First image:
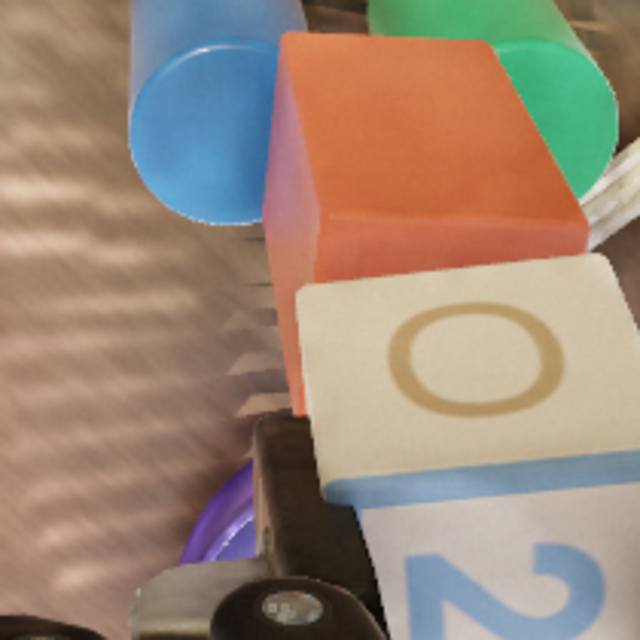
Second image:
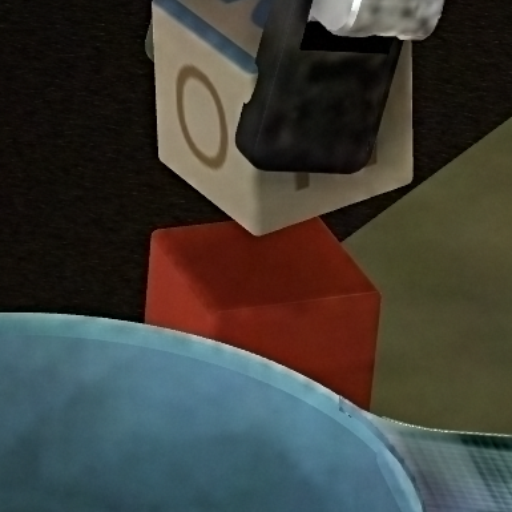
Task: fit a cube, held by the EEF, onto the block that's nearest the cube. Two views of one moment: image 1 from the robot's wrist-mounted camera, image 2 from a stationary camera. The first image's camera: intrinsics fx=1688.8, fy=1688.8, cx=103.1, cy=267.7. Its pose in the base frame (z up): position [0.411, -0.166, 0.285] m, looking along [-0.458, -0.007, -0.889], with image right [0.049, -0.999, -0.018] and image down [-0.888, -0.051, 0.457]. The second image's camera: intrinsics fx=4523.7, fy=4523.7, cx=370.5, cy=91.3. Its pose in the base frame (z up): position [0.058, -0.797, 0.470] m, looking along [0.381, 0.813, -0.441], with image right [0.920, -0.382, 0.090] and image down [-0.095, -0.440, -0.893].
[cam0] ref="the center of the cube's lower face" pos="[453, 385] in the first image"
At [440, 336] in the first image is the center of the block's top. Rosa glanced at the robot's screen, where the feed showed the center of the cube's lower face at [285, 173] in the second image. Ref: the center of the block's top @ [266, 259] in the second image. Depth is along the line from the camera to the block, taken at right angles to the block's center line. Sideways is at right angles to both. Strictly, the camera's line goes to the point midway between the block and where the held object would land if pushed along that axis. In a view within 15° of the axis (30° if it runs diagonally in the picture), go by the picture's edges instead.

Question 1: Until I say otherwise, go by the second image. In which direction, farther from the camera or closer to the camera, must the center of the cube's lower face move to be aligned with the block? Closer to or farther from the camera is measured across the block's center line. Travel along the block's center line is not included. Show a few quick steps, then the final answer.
The second image: leading end at [285, 173], block at [266, 259]
The first image: leading end at [453, 385], block at [440, 336]
Let g be the gap along the axis, d the offset away from the second image's camera, and s the offset to the right in the second image
s ≈ 1.8 mm
In the second image it looks 14.2 mm out along the axis: 0.88 g + 0.48 d = 14.2
In the first image it looks 5.2 mm out along the axis: 0.52 g - 0.63 d - 0.58 s = 5.2
Solving: g = 14.9 mm, d = 2.3 mm
So: closer
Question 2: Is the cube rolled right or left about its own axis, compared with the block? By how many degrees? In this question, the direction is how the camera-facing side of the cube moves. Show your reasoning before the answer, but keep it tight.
Across its leading end, its midline runs from [204, 200] to [364, 146]
Matched to the block, that would run from [196, 192] to [372, 153]
So it's rolled about 11° right
So: right, 11°
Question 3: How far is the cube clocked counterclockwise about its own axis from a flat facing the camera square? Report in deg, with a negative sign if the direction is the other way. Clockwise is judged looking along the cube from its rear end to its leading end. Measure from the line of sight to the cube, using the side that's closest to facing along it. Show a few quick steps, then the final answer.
Across its leading end, its midline runs from [204, 200] to [364, 146]
Square to the camera, that would run from [190, 175] to [379, 170]
So it's rolled about 32° counterclockwise
So: 32
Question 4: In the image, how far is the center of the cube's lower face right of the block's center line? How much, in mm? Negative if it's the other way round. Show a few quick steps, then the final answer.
Leading end at [285, 173], block at [266, 259]
Gap along the axis ≈ 14.9 mm
Pushed straight on, it lands at [277, 254]
Its miss has a component of 11.1 px right
Scale that way ≈ 6.15 px/mm
Offset = 11.1 / 6.15 = 1.8 mm
So: 1.8
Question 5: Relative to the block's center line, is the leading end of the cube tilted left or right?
right
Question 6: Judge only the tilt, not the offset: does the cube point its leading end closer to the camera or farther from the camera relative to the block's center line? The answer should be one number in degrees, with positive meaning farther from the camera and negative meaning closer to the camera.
3
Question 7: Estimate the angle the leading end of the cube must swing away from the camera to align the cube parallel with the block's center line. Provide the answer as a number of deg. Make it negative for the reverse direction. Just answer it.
-3
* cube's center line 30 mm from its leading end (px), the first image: [507, 594]
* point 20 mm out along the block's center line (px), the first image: [471, 434]
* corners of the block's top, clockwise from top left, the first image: [322, 209], [597, 223], [550, 454], [294, 441]
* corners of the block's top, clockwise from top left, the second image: [148, 227], [316, 208], [385, 293], [212, 314]
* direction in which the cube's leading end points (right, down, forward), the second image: [0.01, 0.87, 0.49]
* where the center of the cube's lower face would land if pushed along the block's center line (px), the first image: [431, 315]
